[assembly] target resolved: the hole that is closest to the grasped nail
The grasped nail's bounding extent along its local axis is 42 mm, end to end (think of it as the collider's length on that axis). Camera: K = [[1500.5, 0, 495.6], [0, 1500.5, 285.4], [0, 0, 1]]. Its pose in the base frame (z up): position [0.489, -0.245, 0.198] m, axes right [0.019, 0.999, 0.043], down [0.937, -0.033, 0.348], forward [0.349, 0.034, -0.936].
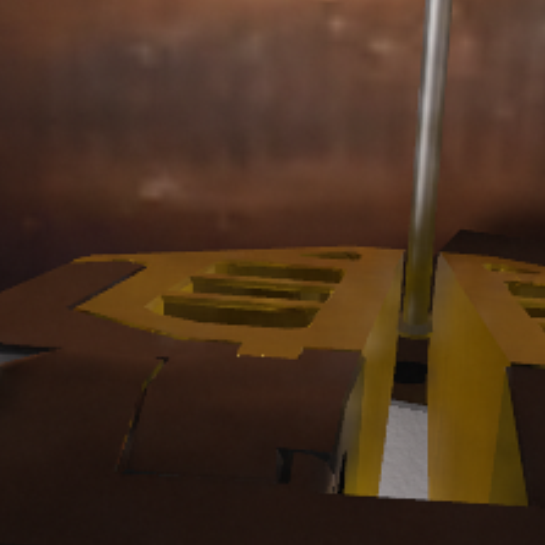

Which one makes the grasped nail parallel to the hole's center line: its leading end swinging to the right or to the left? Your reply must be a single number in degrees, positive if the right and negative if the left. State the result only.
0.3

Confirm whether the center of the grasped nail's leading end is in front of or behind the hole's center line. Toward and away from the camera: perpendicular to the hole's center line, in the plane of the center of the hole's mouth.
in front

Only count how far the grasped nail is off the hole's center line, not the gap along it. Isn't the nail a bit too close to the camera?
Yes

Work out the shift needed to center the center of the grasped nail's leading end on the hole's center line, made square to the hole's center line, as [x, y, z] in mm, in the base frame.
[0.0, -0.4, -5.6]

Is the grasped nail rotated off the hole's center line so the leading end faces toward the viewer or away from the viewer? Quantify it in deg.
6.4° away

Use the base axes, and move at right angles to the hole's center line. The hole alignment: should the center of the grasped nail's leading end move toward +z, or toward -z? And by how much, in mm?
5.6 mm -z

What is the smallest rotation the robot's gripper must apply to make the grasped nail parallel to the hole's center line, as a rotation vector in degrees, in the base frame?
[-1, -6, 0]

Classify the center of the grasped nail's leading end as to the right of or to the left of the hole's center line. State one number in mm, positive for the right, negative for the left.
0.5
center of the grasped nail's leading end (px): x=414, y=326
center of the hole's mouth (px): x=407, y=372
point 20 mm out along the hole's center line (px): x=419, y=193
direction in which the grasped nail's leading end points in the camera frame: [-0.09, 0.89, 0.45]
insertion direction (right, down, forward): [-0.08, 0.94, 0.34]
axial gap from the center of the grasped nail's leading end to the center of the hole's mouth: 7.5 mm
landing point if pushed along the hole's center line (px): x=410, y=394
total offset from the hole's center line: 5.6 mm
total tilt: 6.4°
